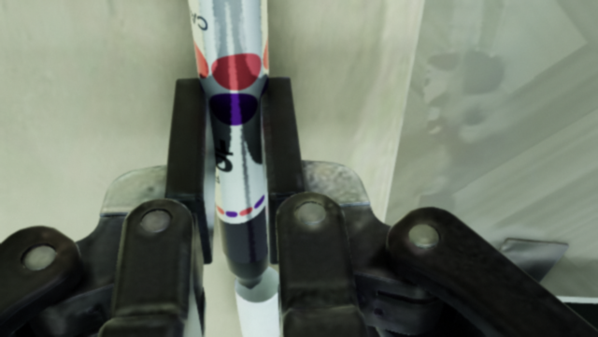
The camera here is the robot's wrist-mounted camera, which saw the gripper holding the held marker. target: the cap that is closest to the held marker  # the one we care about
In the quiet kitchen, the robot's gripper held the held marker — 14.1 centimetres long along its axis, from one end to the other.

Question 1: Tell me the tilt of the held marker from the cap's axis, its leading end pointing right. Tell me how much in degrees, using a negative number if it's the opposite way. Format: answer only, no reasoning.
-0.5
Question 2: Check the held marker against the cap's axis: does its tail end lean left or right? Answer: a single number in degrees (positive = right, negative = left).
0.5
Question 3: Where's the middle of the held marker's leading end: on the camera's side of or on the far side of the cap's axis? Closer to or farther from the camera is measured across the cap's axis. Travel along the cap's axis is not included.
camera's side
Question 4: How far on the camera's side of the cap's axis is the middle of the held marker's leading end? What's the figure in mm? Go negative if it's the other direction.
2.0
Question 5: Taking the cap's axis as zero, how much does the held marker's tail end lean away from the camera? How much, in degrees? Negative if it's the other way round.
-1.4
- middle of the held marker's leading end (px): [250, 287]
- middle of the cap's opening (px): [257, 283]
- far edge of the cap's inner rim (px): [255, 264]
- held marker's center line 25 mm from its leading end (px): [246, 238]
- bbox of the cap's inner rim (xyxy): [235, 264, 280, 302]
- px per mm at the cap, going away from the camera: 2.7
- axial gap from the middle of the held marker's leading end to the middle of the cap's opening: 0.9 mm
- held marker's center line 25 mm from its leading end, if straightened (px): [245, 236]
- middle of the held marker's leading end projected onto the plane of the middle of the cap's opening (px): [250, 289]
